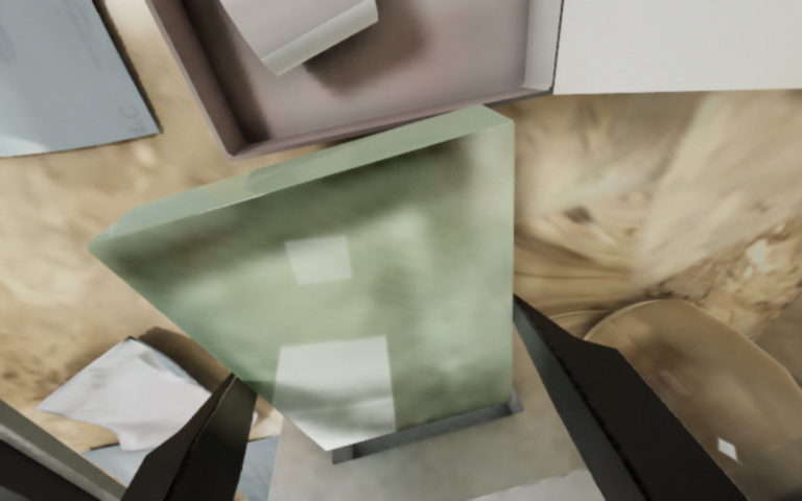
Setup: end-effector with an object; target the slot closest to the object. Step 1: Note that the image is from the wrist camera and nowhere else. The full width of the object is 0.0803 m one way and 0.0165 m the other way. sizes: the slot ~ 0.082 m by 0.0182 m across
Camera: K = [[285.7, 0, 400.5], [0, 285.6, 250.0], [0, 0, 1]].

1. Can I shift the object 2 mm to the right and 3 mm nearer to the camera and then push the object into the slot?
No. Tilt the object's tail end 4° further from the camera, pivoting on its leading end. Then make that move, and guide it straight in.
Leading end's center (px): x=414, y=406
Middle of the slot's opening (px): x=423, y=415
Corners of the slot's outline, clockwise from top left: x=334, y=419, x=505, y=371, x=525, y=411, x=332, y=465
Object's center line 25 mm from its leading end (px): x=401, y=378
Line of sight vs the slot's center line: 27°
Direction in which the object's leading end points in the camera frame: [0.23, 0.76, 0.61]
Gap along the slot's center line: 4 mm
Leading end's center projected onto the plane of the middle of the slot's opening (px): x=416, y=411
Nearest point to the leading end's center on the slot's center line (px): x=422, y=411
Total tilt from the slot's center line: 4°
